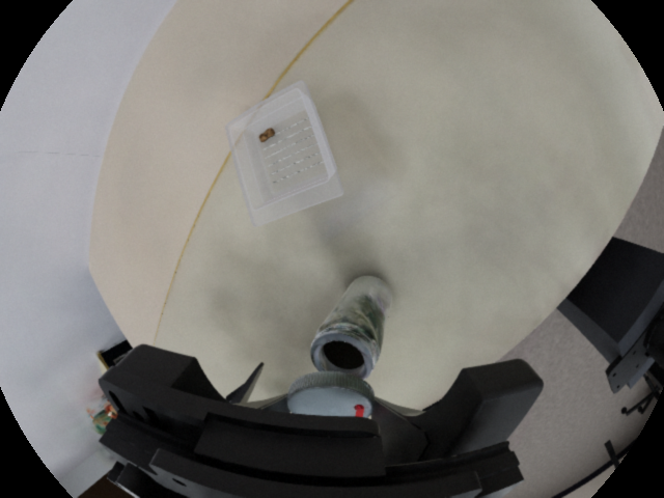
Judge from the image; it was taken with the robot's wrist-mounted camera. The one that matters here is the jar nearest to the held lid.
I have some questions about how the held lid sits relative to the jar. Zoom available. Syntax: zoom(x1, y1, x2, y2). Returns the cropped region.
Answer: zoom(250, 320, 410, 480)
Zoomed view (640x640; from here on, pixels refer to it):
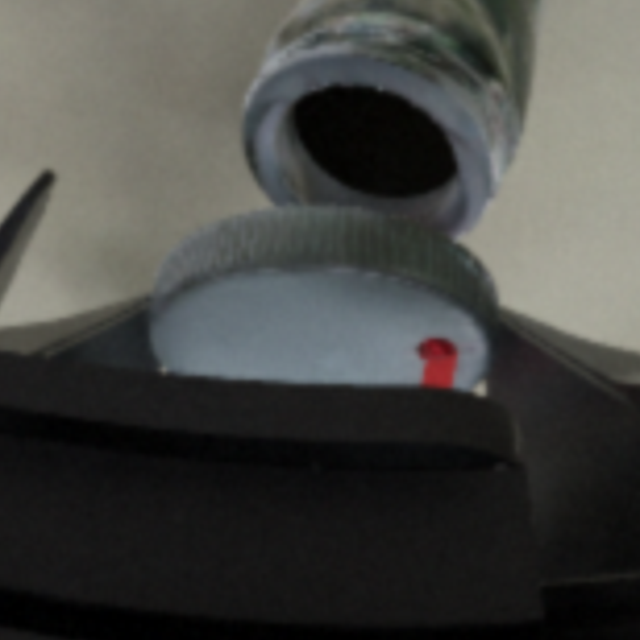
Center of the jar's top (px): [363, 163]
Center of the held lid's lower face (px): [325, 303]
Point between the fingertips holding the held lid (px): [317, 325]
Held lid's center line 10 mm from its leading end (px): [321, 356]
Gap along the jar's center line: 25 mm
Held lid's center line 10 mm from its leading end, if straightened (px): [304, 347]
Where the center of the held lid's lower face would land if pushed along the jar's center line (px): [370, 205]
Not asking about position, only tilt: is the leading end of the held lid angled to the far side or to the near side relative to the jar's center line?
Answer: Near side
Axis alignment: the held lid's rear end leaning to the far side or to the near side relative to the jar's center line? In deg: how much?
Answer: Far side, 5.6°
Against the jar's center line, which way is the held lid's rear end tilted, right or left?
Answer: Right
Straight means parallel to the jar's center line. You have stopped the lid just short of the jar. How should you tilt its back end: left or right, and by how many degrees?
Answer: Left, 17.0°
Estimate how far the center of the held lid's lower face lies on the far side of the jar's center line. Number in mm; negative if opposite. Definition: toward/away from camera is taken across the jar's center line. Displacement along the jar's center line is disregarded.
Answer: 9
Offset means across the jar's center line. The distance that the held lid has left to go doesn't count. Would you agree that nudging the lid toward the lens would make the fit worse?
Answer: No
